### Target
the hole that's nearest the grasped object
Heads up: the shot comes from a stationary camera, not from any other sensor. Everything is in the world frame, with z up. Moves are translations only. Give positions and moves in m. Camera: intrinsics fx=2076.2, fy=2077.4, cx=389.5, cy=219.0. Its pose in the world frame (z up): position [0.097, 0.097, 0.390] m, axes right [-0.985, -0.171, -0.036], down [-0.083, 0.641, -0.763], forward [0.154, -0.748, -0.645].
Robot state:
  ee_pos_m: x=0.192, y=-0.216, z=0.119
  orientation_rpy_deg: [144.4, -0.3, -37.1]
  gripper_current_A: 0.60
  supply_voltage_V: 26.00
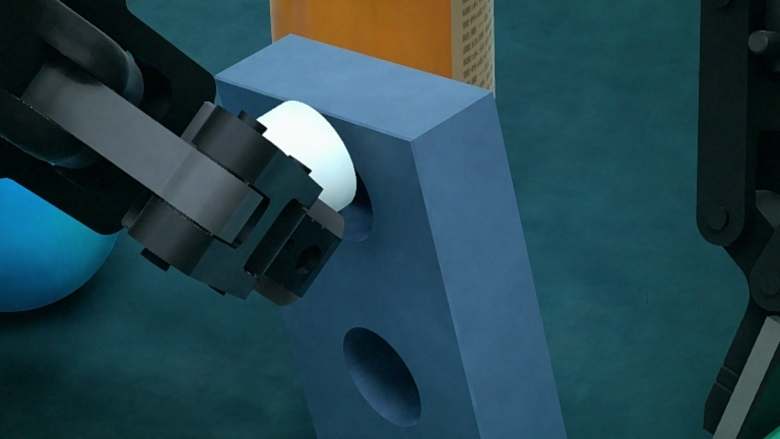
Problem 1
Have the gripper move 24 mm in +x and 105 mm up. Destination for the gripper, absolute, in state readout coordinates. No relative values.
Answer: x=0.216, y=-0.216, z=0.224
